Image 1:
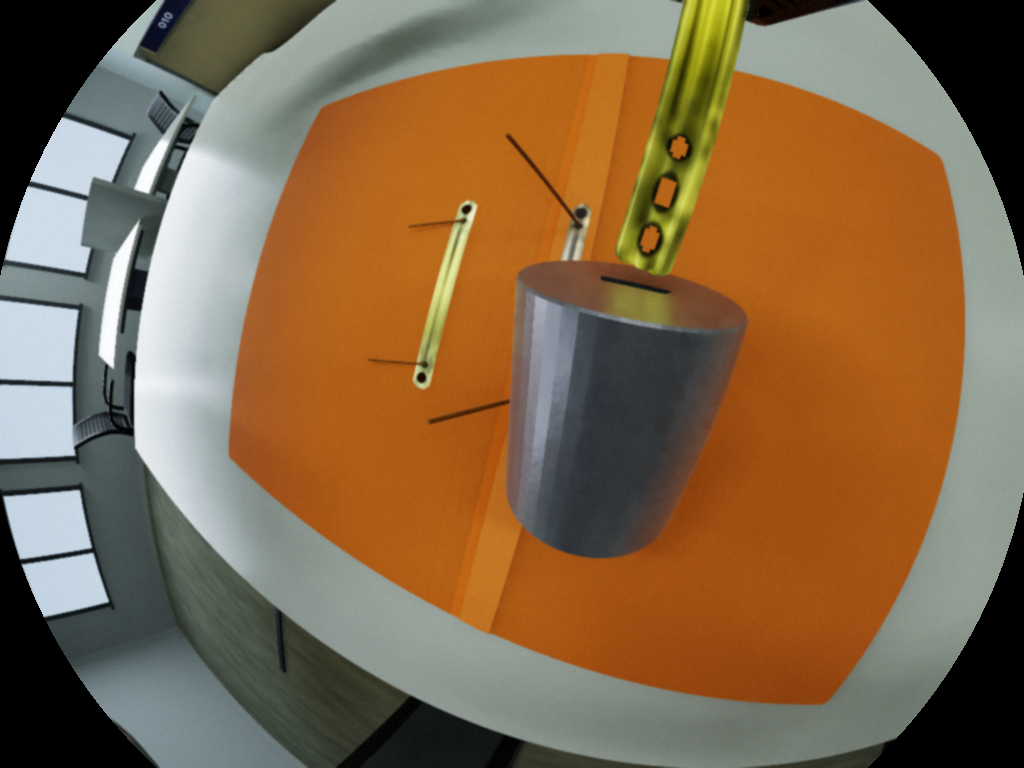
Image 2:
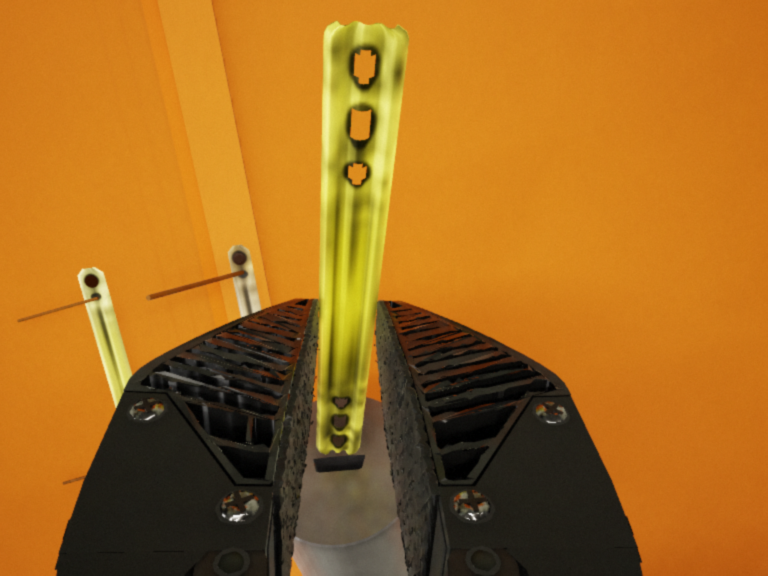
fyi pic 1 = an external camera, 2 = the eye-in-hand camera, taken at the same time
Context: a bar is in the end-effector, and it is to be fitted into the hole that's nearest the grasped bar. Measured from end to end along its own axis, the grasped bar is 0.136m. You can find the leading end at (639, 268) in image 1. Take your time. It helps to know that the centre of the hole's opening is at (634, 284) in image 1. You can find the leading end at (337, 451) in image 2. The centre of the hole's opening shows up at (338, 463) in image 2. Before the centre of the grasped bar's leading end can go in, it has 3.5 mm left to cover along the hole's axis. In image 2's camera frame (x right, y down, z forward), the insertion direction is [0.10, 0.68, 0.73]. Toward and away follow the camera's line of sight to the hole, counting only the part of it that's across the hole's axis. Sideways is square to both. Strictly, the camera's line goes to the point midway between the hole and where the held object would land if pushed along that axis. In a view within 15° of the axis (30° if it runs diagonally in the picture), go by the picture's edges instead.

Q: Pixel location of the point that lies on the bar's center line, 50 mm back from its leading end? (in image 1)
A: (702, 61)

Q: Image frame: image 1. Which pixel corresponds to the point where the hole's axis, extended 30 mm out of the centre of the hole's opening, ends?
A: (651, 148)

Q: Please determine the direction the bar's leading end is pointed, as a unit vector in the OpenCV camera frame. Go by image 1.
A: [-0.21, 0.79, 0.57]

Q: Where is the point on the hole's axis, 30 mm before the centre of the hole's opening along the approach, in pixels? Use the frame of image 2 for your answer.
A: (322, 412)

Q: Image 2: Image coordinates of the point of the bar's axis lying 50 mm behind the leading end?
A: (344, 356)

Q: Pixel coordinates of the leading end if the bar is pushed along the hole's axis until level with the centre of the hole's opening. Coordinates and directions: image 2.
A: (339, 457)

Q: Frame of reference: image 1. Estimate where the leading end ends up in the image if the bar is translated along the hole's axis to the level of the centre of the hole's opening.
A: (637, 283)

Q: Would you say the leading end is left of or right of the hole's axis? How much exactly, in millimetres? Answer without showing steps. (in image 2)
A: right, 1 mm

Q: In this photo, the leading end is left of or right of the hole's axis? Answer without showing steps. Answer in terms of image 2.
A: right

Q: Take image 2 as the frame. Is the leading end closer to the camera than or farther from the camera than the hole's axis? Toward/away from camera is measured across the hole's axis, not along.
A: farther

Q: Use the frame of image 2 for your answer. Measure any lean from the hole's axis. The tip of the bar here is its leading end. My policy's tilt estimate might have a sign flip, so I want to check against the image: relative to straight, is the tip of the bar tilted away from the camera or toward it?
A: The tip is tilted away from the camera.

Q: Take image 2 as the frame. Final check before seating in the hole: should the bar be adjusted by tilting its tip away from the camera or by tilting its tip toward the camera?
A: It should be adjusted by tilting its tip 4° toward the camera.

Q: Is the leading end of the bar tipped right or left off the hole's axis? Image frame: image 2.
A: left
